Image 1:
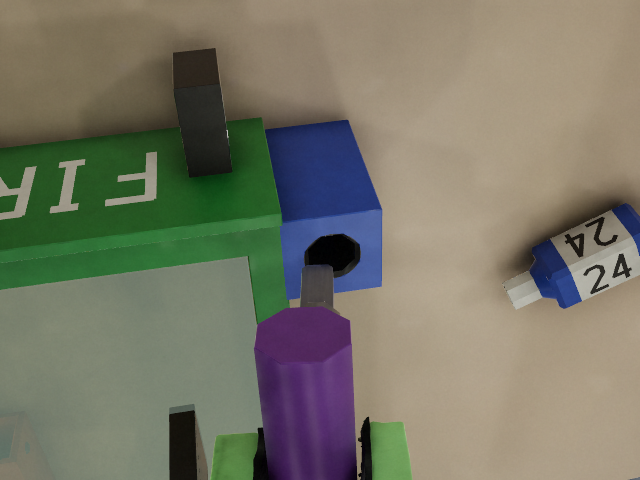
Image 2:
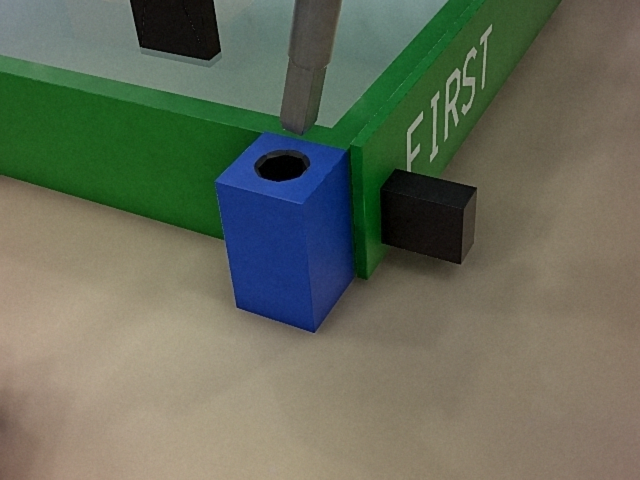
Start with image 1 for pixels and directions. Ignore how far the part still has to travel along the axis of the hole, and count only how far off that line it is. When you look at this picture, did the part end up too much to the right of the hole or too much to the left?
left
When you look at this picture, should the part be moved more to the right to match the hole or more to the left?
right
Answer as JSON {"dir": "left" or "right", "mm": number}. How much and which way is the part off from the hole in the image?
{"dir": "left", "mm": 4.9}
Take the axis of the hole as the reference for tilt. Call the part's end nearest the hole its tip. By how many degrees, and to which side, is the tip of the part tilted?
7° to the right
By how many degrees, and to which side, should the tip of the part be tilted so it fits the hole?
7° to the left
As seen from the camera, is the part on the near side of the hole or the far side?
near
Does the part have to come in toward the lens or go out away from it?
out
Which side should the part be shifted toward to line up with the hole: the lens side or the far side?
the far side
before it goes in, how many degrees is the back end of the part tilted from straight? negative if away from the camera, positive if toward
+12°
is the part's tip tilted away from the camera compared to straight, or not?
yes
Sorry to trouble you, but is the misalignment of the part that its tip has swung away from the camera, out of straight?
Yes
